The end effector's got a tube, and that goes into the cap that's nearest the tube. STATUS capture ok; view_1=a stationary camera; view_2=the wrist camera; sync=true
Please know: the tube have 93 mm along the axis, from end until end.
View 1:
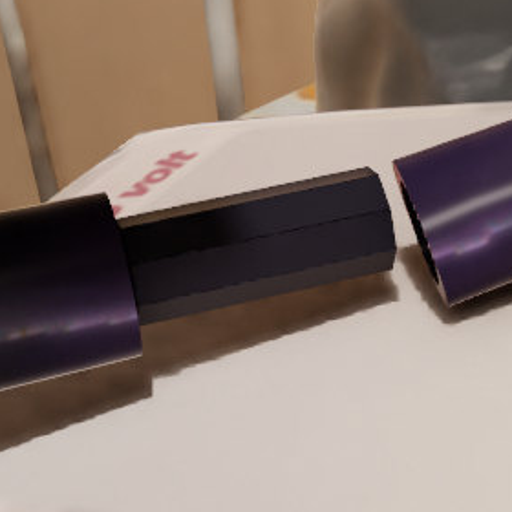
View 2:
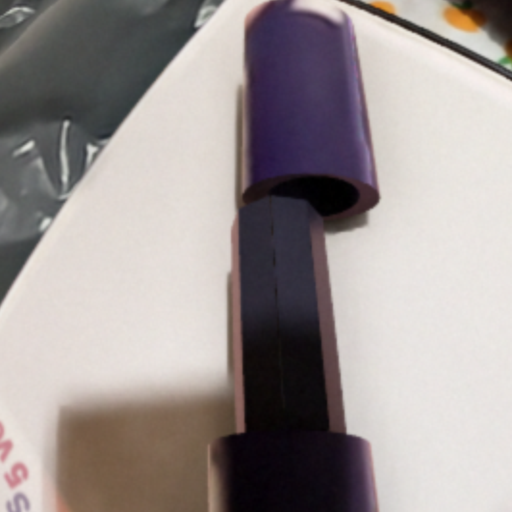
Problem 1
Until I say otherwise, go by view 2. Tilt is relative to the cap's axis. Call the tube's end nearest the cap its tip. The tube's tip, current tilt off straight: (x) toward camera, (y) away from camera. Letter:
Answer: y
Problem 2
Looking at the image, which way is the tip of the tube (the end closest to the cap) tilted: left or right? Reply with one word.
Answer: left
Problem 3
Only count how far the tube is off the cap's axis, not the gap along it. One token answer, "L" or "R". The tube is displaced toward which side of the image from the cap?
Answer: L
